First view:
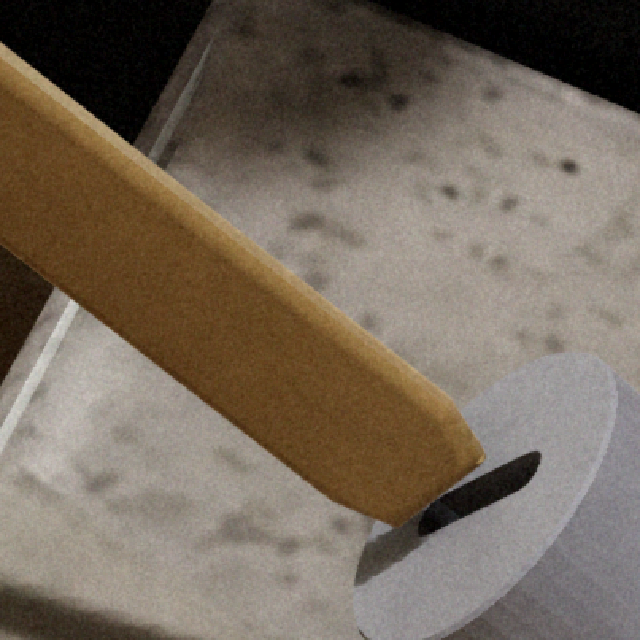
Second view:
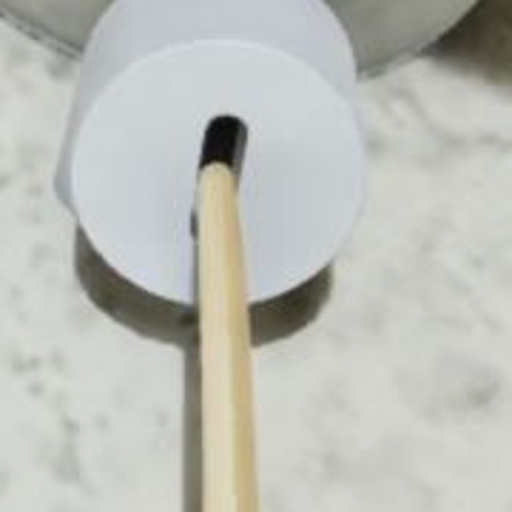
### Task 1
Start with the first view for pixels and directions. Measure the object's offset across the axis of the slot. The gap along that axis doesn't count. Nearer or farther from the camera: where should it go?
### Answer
nearer
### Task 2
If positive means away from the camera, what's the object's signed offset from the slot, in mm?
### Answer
+1.2 mm
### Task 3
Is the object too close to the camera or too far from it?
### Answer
Too far
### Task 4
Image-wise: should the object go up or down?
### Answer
Up
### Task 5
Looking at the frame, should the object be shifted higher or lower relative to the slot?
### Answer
Higher
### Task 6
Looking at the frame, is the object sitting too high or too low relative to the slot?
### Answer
Too low
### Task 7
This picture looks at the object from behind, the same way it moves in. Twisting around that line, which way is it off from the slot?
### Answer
Counterclockwise.
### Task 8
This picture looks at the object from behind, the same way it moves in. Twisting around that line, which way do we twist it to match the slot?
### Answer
Clockwise.
